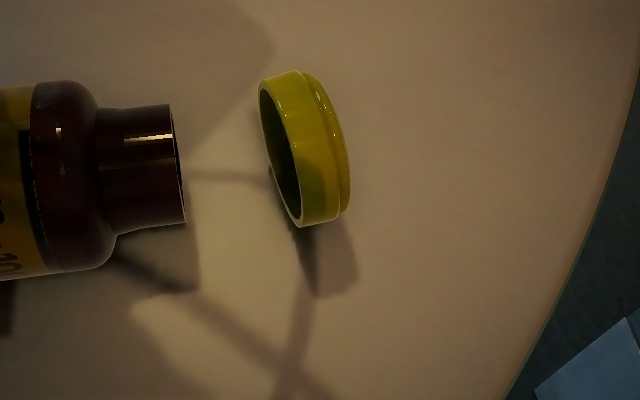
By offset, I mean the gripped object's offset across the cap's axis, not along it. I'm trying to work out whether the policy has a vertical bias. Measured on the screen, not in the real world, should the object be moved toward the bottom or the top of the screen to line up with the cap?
Bottom
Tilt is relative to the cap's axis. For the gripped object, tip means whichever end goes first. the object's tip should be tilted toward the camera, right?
no
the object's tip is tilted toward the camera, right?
yes
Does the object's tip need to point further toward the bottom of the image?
No
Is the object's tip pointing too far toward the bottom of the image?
Yes
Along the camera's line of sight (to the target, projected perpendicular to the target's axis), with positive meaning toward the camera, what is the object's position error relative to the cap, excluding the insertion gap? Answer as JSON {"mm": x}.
{"mm": -5}
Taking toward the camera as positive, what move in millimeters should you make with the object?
5 mm
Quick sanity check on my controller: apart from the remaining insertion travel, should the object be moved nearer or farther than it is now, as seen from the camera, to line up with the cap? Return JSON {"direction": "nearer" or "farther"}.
{"direction": "nearer"}
